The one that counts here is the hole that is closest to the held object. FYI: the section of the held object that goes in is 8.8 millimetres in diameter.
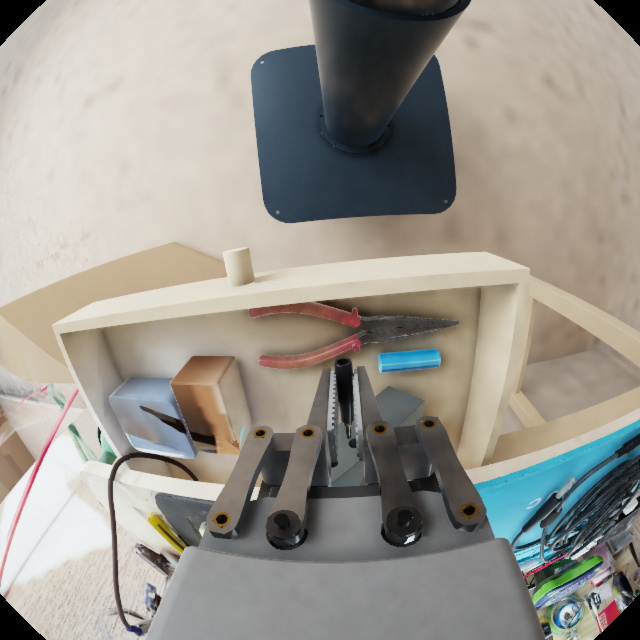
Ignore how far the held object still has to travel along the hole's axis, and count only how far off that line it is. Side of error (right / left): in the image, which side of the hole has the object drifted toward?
Left
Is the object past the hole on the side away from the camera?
Yes
